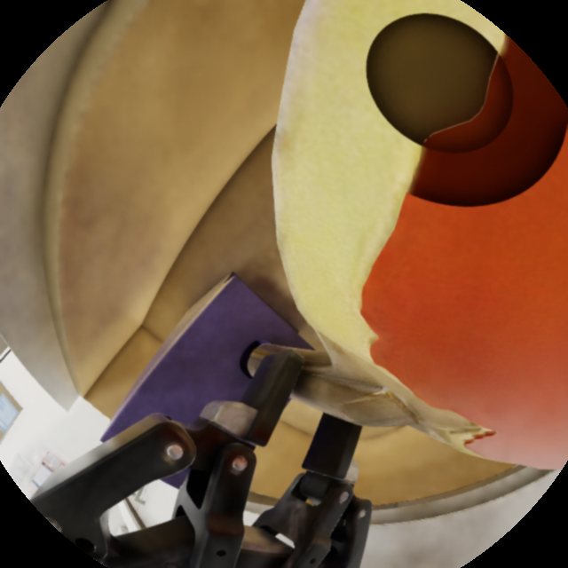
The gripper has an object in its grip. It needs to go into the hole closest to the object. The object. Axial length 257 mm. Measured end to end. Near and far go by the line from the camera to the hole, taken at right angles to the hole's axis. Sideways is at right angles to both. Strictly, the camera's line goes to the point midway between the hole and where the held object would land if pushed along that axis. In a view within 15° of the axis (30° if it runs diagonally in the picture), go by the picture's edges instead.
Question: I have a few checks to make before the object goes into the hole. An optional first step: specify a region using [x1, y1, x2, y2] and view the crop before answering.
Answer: [180, 220, 450, 490]
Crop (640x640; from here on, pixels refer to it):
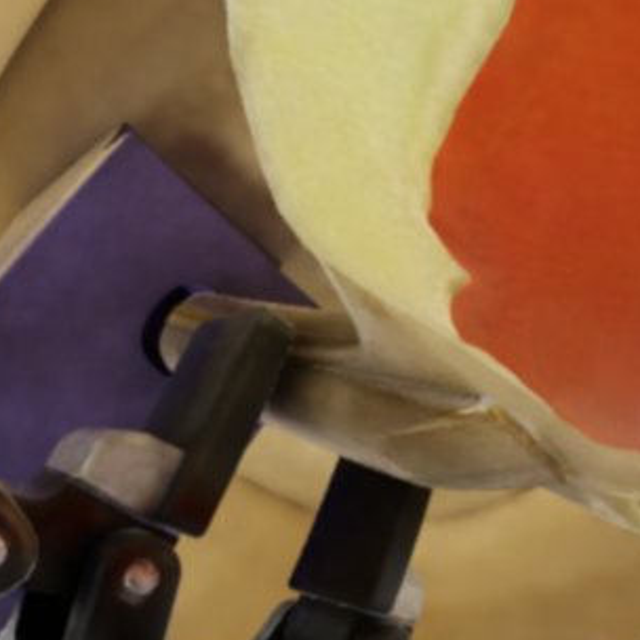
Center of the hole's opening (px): [201, 343]
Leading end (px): [215, 349]
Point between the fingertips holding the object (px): [330, 382]
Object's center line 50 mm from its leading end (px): [321, 382]
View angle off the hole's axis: 24.1°
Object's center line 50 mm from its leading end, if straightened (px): [317, 389]
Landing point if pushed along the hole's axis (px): [196, 341]
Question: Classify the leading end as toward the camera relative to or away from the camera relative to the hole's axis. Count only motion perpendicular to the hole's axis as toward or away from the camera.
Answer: Toward
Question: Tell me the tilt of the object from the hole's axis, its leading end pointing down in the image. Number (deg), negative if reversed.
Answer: 1.7
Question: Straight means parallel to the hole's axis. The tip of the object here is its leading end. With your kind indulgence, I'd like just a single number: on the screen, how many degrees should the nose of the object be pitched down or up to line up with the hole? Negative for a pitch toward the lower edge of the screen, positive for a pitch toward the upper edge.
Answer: +1.7°
